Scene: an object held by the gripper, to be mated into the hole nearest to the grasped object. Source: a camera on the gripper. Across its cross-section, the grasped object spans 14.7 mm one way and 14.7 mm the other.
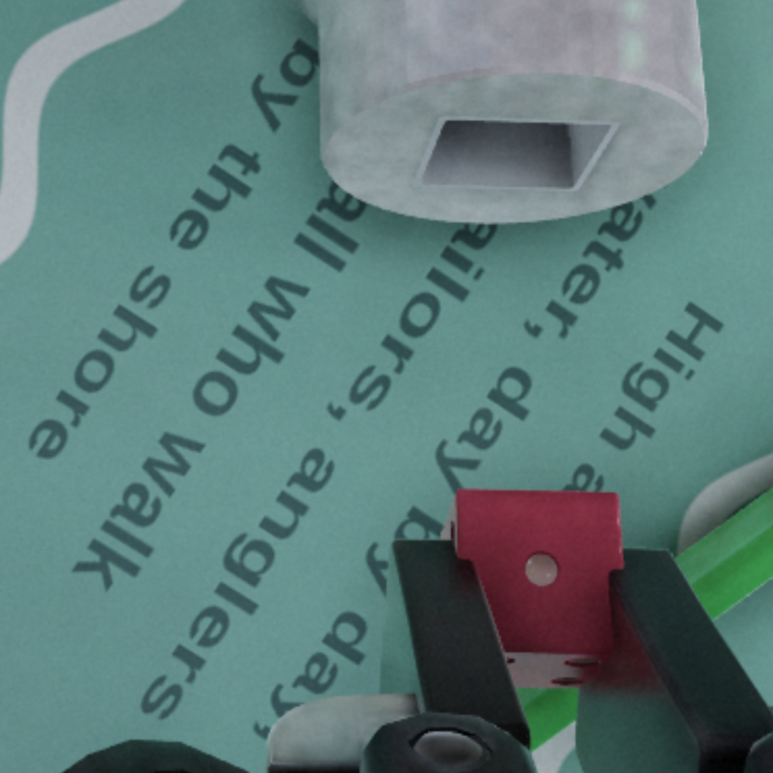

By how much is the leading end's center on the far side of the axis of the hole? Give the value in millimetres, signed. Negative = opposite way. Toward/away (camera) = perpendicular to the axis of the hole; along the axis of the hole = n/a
5

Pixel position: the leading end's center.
[525, 513]

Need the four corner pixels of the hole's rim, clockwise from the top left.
[445, 119], [612, 124], [572, 188], [419, 184]

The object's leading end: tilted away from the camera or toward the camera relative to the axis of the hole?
Away

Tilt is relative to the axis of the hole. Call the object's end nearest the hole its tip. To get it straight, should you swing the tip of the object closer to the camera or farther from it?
closer

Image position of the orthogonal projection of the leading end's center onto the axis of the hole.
[530, 501]

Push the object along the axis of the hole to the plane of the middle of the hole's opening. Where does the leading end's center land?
[508, 176]

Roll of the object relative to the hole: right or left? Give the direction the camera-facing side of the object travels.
Left

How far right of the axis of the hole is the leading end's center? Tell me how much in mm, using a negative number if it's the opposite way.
0

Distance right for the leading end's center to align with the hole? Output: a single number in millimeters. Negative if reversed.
0

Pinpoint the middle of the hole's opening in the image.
[512, 155]

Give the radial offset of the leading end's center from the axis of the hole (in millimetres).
5 mm
